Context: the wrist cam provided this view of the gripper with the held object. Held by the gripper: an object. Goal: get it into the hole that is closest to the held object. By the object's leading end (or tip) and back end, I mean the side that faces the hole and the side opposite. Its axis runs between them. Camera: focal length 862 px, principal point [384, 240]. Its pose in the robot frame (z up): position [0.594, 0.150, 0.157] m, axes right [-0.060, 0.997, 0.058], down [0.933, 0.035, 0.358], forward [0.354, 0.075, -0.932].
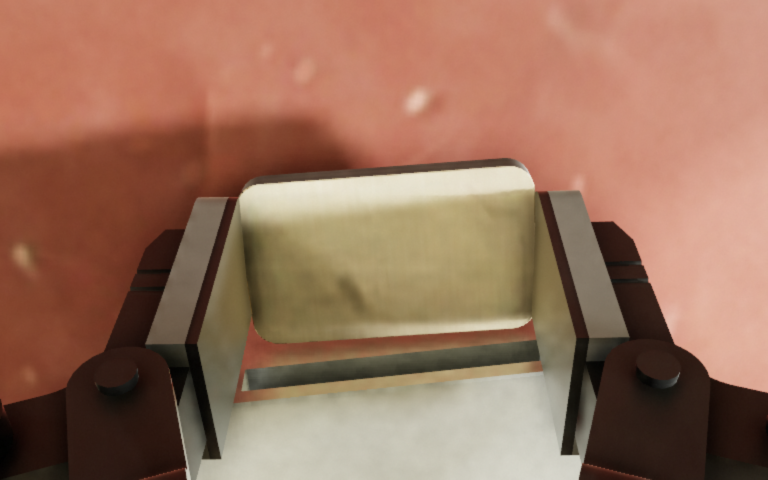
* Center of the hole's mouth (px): [394, 364]

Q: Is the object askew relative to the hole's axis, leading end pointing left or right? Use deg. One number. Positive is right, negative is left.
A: 0

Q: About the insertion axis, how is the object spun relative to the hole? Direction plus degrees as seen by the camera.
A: CW 4°

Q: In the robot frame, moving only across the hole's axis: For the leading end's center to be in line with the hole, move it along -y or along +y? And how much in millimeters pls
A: -y, 0.9 mm

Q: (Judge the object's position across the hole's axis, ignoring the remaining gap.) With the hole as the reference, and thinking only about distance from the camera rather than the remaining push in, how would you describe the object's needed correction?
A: Closer to the camera
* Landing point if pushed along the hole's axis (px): [396, 342]
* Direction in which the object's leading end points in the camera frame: [0.08, 0.93, 0.37]
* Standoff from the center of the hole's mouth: 2.4 mm
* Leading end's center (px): [395, 330]
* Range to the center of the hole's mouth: 14.3 cm

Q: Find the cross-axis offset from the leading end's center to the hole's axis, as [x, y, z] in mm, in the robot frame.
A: [0.1, -0.9, 7.7]

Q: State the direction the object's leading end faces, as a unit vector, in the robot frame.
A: [0.99, 0.14, -0.01]
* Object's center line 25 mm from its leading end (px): [384, 192]
